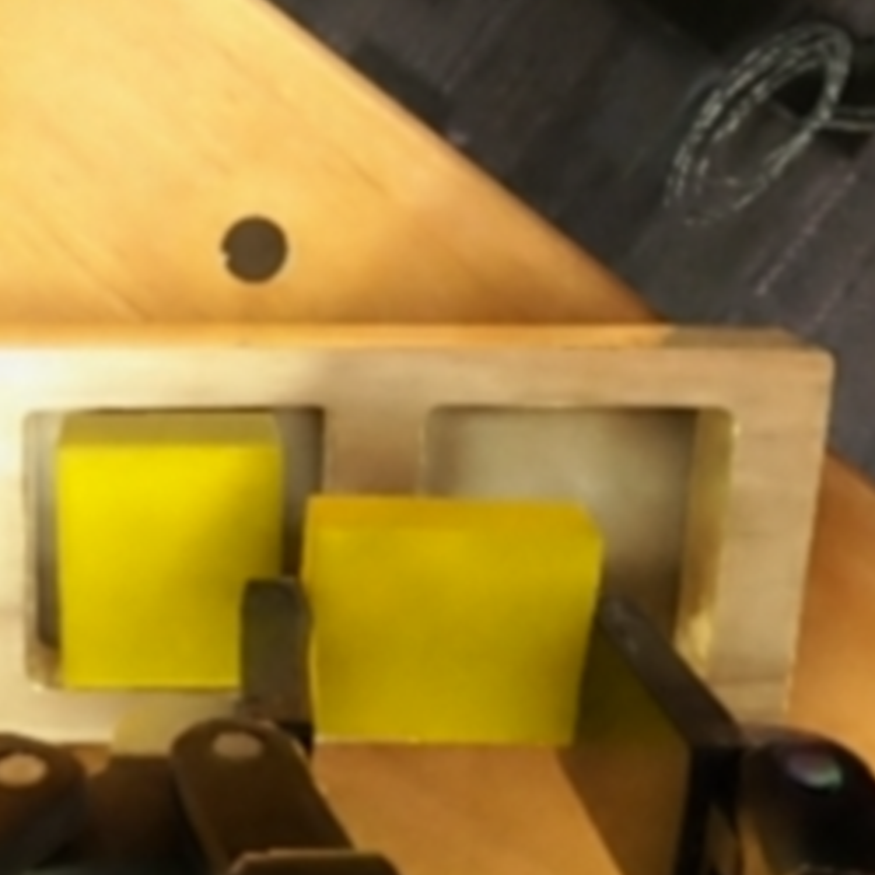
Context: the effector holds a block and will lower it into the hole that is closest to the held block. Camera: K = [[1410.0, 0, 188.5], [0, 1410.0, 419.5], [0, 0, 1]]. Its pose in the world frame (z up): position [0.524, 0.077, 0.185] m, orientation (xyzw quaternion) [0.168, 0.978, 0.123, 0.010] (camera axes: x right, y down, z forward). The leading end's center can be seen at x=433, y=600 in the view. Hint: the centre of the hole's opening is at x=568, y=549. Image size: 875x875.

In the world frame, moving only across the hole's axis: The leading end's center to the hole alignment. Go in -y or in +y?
+y

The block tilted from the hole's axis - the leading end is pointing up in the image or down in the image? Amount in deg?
up, 4°

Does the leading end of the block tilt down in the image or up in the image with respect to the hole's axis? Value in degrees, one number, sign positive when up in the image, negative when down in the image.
4

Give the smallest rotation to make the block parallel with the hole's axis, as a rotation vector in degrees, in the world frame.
[3, -3, 0]

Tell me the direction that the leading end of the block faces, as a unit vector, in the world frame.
[-0.05, -0.05, -1.00]

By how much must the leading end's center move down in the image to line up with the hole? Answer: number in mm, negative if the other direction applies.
-1

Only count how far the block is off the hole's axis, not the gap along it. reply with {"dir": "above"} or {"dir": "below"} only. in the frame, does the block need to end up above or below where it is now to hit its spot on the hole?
{"dir": "above"}

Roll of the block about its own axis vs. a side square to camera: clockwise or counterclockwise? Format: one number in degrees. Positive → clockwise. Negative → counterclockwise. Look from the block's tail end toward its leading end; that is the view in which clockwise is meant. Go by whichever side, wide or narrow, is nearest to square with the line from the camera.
22

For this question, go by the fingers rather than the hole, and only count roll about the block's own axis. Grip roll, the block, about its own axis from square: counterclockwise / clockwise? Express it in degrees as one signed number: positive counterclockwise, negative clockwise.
1

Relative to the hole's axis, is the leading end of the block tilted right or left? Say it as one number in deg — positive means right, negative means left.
2

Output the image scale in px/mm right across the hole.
7.7

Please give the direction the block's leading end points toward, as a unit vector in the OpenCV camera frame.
[0.01, -0.31, 0.95]

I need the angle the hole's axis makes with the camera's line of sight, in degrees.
25°

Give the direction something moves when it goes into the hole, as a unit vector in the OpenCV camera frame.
[-0.02, -0.24, 0.97]

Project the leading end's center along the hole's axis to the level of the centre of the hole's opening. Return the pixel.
x=412, y=558
